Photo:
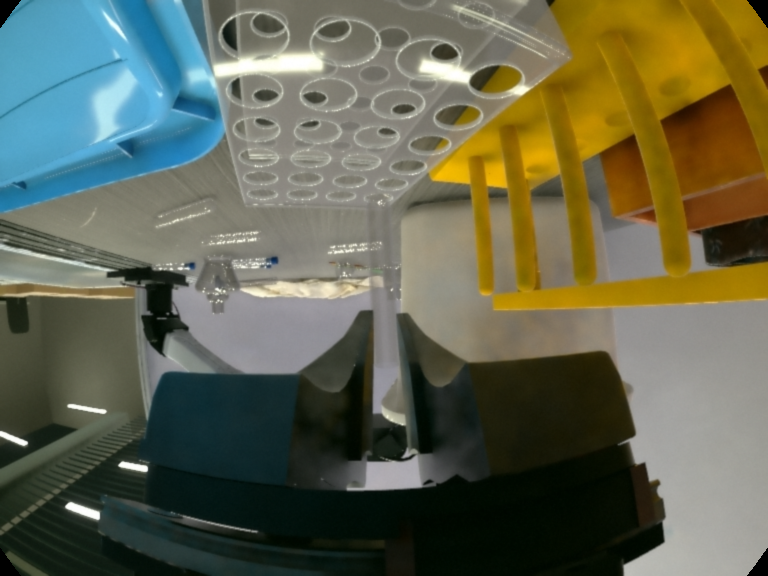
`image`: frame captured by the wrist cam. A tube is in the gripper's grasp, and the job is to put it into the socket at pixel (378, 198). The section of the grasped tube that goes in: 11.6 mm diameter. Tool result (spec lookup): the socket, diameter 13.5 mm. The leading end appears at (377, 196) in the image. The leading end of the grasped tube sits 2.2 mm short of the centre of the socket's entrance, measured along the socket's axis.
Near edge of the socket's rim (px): (378, 194)
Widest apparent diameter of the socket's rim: 28 px
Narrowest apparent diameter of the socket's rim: 9 px
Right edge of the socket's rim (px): (392, 198)
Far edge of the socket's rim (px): (378, 203)
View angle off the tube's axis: 76 degrees
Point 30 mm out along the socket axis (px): (380, 258)
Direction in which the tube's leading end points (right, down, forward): [-0.05, -1.00, -0.05]
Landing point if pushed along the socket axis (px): (377, 192)
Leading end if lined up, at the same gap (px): (378, 203)
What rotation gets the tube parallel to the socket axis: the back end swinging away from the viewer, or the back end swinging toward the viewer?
Toward
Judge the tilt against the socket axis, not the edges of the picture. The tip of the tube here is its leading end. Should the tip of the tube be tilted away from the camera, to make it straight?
Yes
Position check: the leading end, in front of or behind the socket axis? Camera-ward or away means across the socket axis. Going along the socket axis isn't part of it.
In front
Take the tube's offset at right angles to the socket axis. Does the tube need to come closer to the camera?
No.
